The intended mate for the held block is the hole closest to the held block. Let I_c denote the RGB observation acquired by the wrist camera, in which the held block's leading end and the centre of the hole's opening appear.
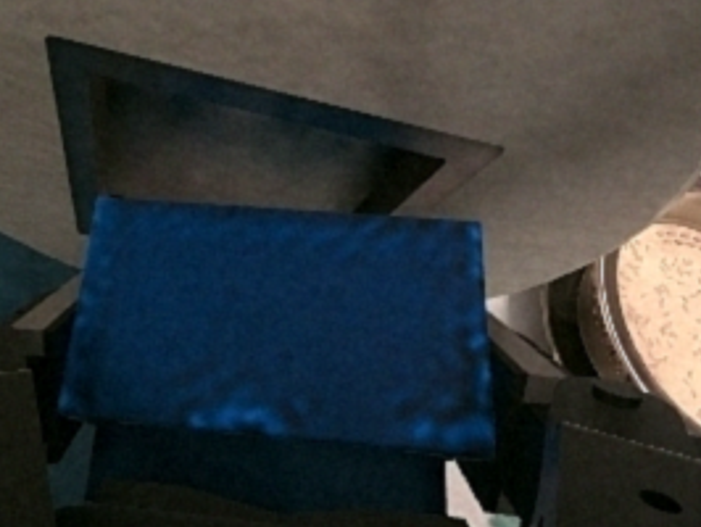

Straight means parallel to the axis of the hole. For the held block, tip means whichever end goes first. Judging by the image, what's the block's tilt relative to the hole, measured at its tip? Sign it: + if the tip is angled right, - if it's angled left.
-3.4°

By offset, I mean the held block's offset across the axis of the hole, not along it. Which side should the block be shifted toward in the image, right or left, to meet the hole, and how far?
Left, 10.4 mm

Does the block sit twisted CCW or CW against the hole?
It sits twisted 12.4° CCW.
